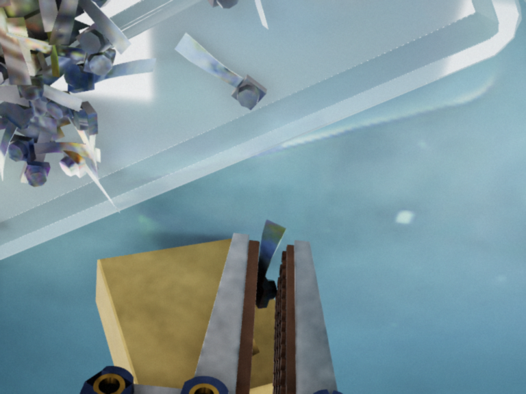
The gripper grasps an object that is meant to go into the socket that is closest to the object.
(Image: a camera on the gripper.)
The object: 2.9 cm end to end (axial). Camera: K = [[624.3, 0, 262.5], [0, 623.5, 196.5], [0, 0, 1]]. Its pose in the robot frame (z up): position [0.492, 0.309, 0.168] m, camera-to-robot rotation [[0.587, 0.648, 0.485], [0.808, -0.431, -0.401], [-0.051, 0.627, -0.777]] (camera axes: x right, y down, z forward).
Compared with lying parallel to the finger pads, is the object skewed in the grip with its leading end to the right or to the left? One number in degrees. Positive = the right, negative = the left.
-6

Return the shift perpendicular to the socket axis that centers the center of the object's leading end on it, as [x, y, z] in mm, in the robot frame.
[-3.2, -2.9, 4.3]

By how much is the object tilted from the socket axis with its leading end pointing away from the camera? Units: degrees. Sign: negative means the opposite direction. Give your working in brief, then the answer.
Leading end at (261, 299)
20 mm back along its center line: (276, 248)
If it were straight, that would be at (275, 251)
The difference has a component of 3.9 px further from the camera
At about 2.46 px/mm, that's 3.9 / 2.46 = 1.6 mm
Its back end leans asin(1.6 / 20) = 5° that way, so its leading end points nearer to the camera
Final answer: -5

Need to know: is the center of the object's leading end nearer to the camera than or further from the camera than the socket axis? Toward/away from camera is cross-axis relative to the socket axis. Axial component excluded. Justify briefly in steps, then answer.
Leading end at (261, 299), socket at (236, 342)
Gap along the axis ≈ 16.5 mm
Pushed straight in, it lands at (251, 333)
Its miss has a component of 12.5 px further from the camera
Scale that way ≈ 2.58 px/mm
Offset = 12.5 / 2.58 = 4.8 mm
Final answer: Further

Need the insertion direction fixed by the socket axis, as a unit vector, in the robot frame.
[0.68, -0.73, 0.00]

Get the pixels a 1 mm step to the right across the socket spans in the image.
3.3

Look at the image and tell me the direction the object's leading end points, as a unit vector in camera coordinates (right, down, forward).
[-0.21, 0.80, 0.56]

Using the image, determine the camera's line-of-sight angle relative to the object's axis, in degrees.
47

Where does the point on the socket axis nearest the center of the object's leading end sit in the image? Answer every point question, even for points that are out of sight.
(245, 307)
